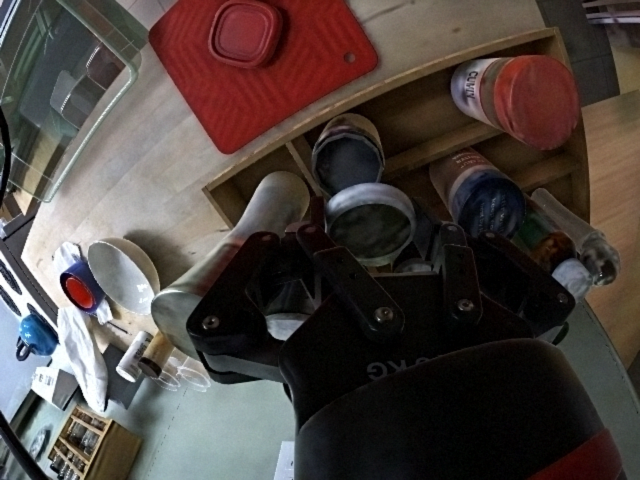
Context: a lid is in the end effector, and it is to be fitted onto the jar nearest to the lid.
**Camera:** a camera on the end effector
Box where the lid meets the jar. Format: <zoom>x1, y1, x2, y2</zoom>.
<zoom>260, 100, 480, 320</zoom>
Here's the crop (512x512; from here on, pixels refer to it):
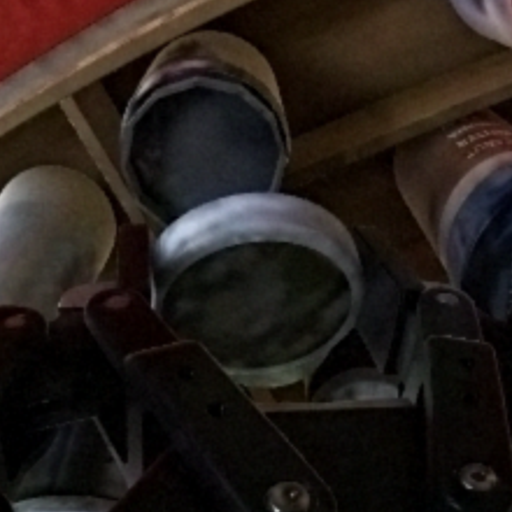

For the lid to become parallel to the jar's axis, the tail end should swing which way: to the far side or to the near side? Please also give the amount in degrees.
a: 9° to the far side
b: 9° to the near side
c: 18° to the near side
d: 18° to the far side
c

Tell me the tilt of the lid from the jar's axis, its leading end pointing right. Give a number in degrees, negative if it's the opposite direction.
-6

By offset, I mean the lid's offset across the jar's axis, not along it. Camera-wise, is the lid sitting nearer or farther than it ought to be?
farther

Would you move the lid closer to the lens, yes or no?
Yes

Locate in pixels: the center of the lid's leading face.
(251, 275)

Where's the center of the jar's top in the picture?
(202, 162)

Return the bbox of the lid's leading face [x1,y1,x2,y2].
[145, 190, 356, 342]

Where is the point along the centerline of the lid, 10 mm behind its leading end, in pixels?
(256, 305)

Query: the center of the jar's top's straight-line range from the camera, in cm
19.3 cm

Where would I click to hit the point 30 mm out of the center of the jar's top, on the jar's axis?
(197, 200)

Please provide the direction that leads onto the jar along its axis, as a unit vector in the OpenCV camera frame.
[0.13, -0.54, 0.83]

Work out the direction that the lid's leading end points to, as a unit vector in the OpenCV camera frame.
[0.01, -0.77, 0.64]

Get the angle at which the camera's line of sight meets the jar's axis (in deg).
18°

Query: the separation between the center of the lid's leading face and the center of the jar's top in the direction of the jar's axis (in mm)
36.8 mm

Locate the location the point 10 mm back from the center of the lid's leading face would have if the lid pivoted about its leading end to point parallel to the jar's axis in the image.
(252, 295)

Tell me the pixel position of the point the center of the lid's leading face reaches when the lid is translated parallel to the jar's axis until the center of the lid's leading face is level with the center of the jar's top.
(249, 218)
